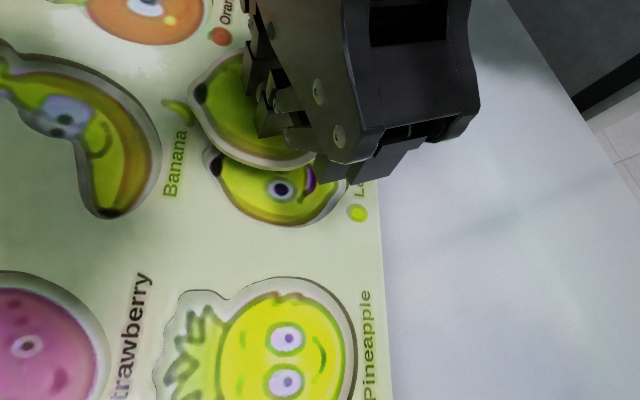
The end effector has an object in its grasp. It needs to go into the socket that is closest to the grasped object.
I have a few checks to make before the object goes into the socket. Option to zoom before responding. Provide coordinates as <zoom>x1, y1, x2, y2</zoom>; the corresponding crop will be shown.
<zoom>150, 0, 440, 290</zoom>
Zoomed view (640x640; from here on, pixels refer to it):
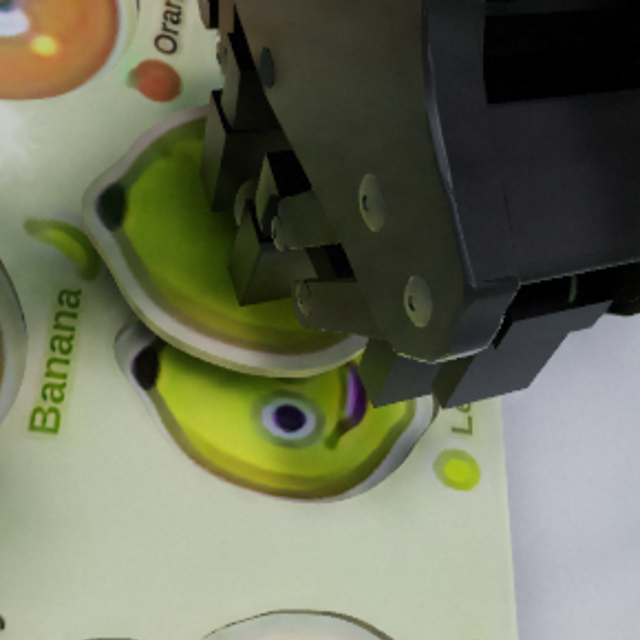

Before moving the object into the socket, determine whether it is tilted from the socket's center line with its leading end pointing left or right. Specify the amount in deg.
1° right

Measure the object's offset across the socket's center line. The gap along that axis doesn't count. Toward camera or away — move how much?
13.6 mm toward the camera.

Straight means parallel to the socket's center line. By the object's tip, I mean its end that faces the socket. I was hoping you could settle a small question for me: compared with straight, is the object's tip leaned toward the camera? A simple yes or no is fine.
No

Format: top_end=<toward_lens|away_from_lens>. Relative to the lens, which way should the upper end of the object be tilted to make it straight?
top_end=away_from_lens
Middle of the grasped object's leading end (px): x=263, y=242
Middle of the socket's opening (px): x=289, y=368
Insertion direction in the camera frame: [-0.35, 0.37, 0.86]
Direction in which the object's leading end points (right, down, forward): [-0.29, 0.24, 0.93]
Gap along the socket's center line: 11.2 mm
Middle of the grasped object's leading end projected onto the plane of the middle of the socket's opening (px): x=249, y=278
